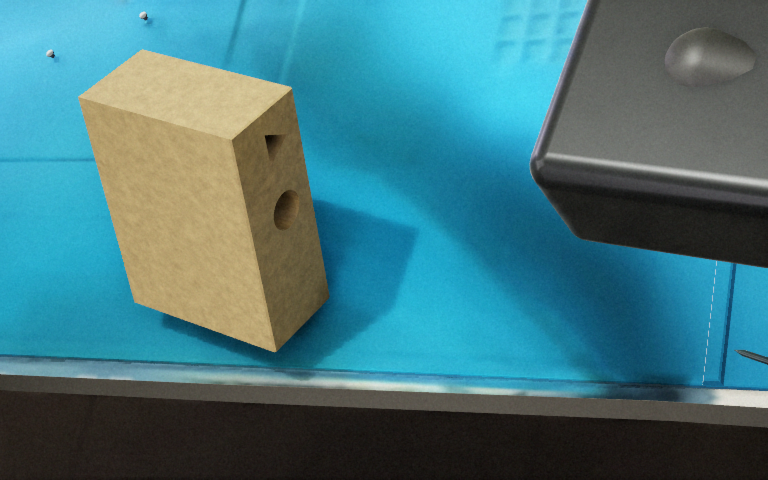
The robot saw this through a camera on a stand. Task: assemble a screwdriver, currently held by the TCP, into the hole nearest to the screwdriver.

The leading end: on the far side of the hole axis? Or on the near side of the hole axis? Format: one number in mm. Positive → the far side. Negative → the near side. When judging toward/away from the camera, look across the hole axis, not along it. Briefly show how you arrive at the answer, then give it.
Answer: Leading end at (734, 349), hole at (286, 210)
Gap along the axis ≈ 113.3 mm
Pushed straight in, it lands at (280, 212)
Its miss has a component of 5.0 px to the near side
Scale that way ≈ 2.37 px/mm
Offset = 5.0 / 2.37 = 2.1 mm
Final answer: -2.1

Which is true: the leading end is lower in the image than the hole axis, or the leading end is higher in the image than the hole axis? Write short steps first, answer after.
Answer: Leading end at (734, 349), hole at (286, 210)
Gap along the axis ≈ 113.3 mm
Pushed straight in, it lands at (280, 212)
Its miss has a component of 4.0 px toward the bottom of the picture
Scale that way ≈ 4.25 px/mm
Offset = 4.0 / 4.25 = 0.9 mm
Final answer: lower

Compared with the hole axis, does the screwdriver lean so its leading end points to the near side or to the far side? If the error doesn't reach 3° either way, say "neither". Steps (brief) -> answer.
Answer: If it were straight, the screwdriver would be seen about 73° from end-on
It's seen about 94° from end-on
Its rear end leans 94 - 73 = 21° to the far side, so its leading end points to the near side
Final answer: near side

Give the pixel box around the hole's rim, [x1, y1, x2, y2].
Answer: [273, 189, 299, 230]

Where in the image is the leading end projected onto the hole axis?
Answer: (738, 346)

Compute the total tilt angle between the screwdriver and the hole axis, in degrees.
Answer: 21°
